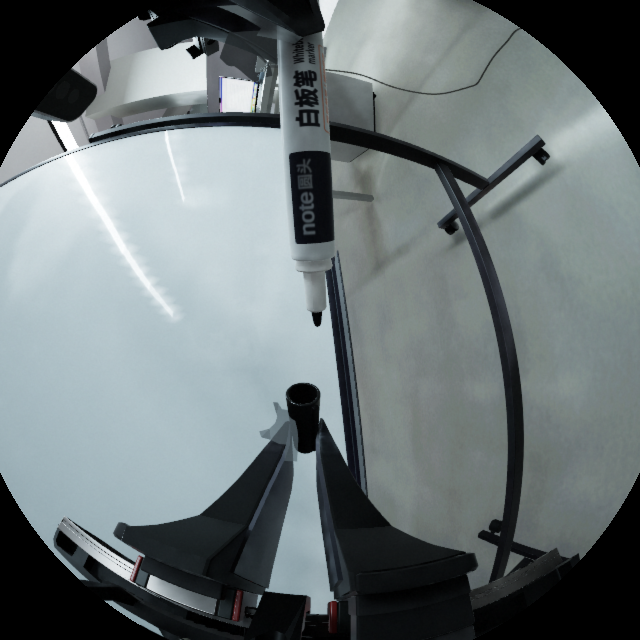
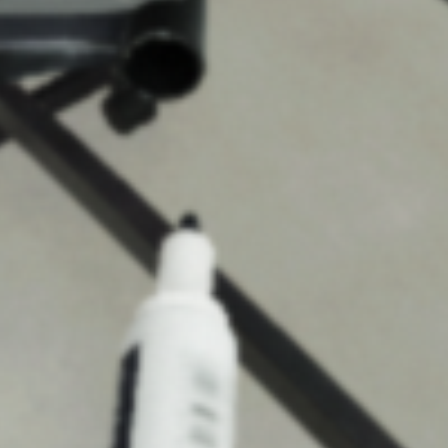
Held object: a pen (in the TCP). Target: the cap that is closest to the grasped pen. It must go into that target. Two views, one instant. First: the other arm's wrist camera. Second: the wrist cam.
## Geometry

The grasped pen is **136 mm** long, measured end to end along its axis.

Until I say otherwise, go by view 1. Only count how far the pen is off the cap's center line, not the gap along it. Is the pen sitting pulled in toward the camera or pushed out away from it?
Pushed out away from the camera, 7.5 mm.
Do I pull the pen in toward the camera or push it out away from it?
Pull it in toward the camera, 7.5 mm.
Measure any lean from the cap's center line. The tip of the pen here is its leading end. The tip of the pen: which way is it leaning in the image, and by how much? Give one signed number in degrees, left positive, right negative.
-4.1°
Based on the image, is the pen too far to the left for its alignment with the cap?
No
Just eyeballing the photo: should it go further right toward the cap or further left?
It should go further left.
